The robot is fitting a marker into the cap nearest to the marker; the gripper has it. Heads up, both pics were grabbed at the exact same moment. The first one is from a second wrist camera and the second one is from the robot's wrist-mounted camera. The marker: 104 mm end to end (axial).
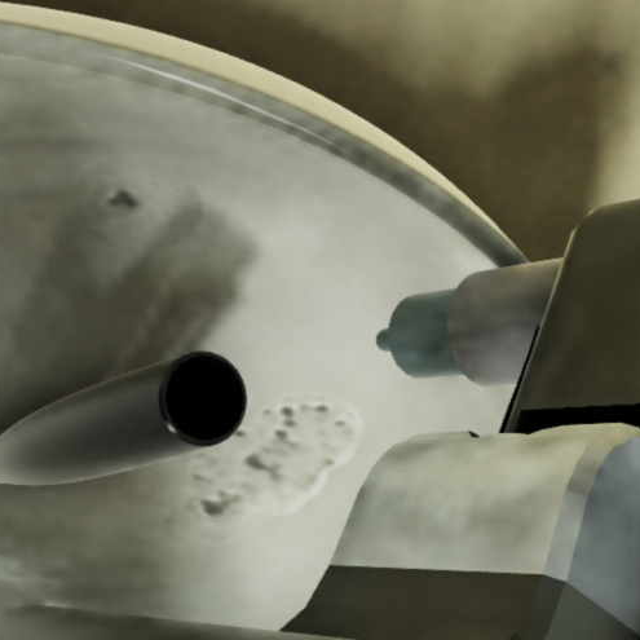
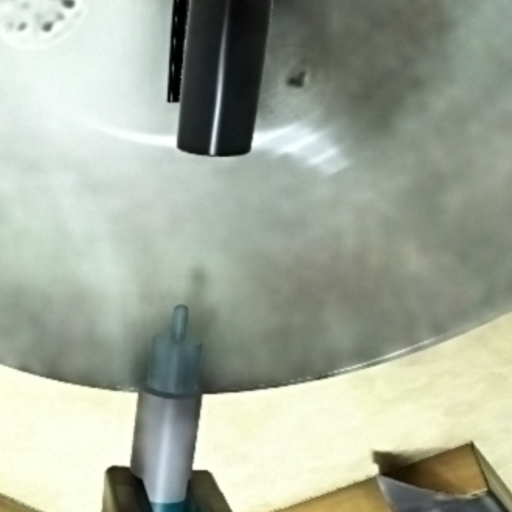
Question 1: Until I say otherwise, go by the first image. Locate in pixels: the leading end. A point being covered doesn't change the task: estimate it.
(379, 340)
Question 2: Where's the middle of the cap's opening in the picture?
(206, 397)
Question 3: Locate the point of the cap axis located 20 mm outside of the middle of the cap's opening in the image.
(312, 364)
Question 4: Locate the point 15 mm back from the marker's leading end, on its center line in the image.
(476, 329)
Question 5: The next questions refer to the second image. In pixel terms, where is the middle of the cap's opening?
(213, 149)
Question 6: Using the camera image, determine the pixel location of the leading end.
(181, 304)
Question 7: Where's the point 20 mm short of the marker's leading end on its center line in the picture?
(169, 405)
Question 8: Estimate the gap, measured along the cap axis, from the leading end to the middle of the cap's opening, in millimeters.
28 mm
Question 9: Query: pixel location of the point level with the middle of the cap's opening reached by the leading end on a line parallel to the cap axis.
(199, 146)
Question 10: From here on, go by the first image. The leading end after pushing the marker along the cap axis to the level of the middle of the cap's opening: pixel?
(225, 389)
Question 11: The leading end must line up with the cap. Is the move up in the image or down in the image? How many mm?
0 mm
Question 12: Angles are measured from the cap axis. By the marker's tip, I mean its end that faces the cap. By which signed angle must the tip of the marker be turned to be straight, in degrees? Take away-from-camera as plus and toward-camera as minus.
-4°
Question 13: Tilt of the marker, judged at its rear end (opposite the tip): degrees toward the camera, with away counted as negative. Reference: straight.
4°
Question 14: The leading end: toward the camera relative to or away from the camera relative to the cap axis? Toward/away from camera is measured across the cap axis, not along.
Away
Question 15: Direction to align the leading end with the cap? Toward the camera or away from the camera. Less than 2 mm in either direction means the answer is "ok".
Toward
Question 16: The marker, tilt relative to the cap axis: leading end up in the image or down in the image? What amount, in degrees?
Up, 8°
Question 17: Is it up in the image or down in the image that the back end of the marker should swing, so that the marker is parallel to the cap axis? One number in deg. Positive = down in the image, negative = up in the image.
-8
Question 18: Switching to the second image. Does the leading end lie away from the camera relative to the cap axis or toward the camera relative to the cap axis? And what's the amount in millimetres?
Away, 2 mm
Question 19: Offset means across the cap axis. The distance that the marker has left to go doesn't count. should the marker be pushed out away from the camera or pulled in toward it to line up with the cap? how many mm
pulled in toward the camera, 2 mm
